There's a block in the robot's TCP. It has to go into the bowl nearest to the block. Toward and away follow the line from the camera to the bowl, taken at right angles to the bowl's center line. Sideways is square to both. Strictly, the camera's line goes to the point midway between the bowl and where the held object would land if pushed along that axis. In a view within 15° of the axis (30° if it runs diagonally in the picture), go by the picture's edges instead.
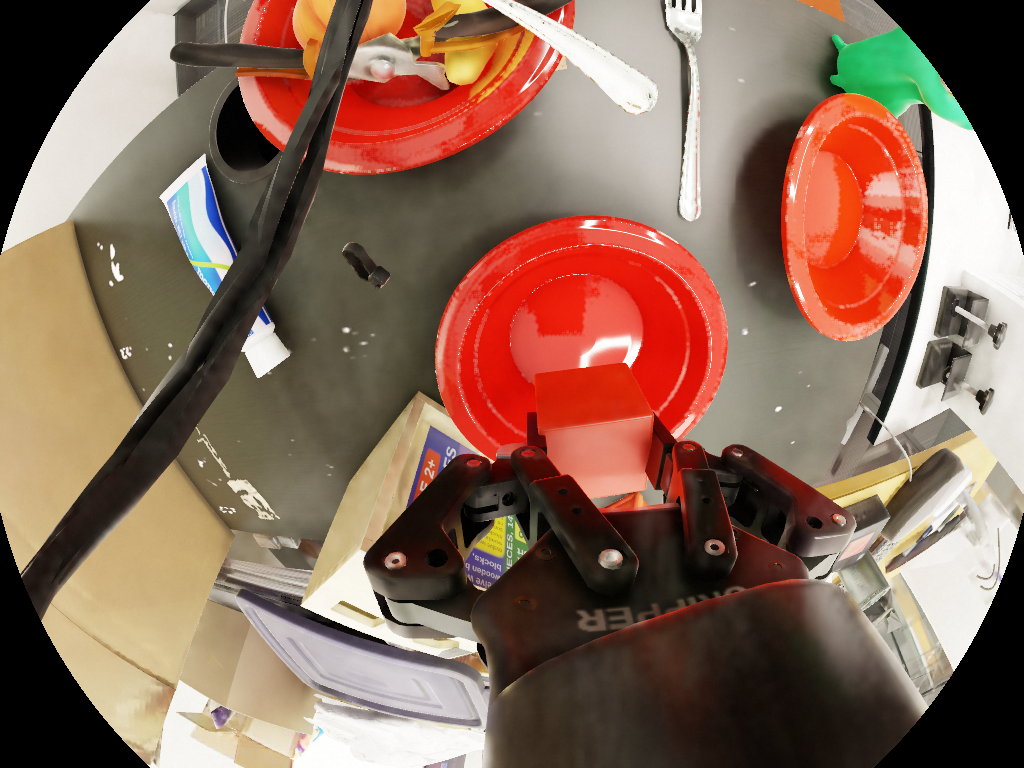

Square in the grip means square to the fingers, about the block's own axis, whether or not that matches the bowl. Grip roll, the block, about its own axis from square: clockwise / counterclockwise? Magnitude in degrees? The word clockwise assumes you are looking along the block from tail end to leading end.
counterclockwise, 8 degrees
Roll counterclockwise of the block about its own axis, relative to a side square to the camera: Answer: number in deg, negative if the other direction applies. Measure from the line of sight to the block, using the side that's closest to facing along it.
-9
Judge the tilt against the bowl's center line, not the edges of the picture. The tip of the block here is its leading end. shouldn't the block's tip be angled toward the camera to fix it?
yes
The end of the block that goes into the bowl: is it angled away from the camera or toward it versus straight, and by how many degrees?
Away from the camera, 2°
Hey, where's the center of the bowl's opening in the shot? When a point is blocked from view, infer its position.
(590, 377)
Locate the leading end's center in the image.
(583, 404)
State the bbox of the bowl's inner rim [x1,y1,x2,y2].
[460, 246, 709, 469]
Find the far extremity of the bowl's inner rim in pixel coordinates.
(613, 464)
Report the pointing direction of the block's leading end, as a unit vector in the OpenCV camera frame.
[0.01, -0.51, 0.86]
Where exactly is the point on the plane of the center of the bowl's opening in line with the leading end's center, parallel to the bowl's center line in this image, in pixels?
(577, 383)
